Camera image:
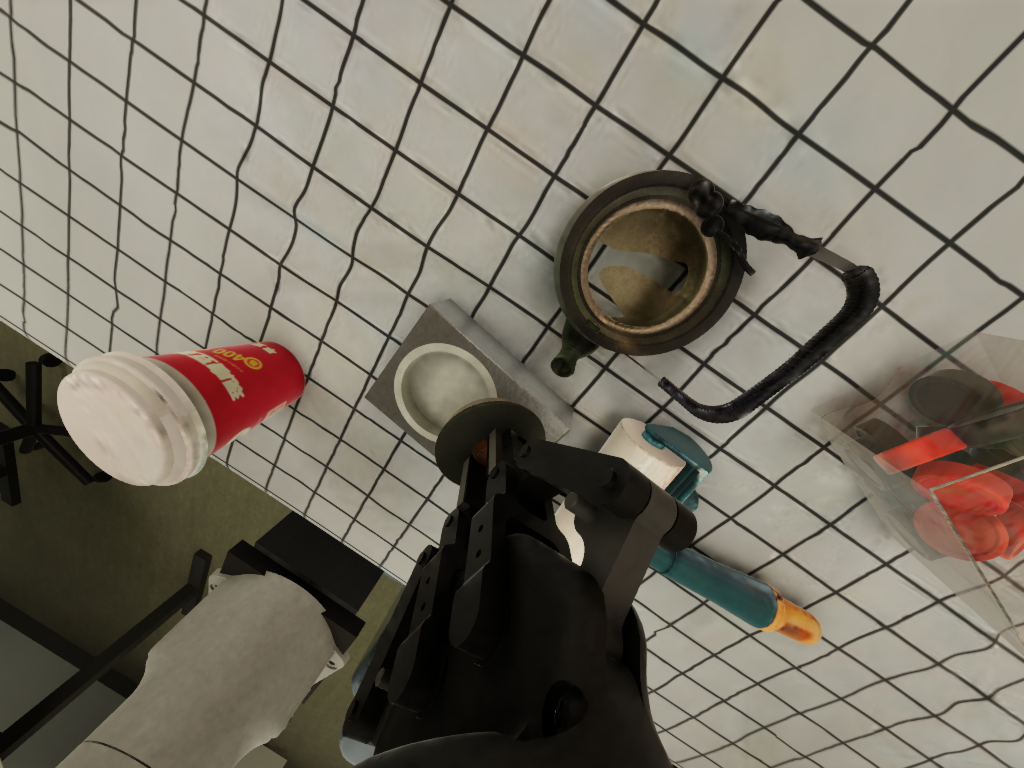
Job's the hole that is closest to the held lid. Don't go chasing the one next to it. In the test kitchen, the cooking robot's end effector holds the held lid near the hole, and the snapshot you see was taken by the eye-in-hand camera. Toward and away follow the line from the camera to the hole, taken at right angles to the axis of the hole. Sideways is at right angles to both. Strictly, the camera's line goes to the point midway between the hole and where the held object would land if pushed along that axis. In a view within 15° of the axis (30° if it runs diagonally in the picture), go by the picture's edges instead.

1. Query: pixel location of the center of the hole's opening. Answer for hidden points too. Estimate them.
(444, 397)

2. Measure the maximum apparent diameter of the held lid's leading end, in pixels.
92 px

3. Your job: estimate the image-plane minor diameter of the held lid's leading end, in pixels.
70 px

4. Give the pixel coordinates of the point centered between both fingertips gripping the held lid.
(495, 460)

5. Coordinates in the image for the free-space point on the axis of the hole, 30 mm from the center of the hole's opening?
(423, 416)

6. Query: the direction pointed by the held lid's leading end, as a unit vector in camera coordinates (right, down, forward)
[-0.22, -0.50, 0.84]

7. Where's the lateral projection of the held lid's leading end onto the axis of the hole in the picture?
(425, 414)

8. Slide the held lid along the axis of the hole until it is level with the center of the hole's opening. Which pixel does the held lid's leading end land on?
(500, 414)
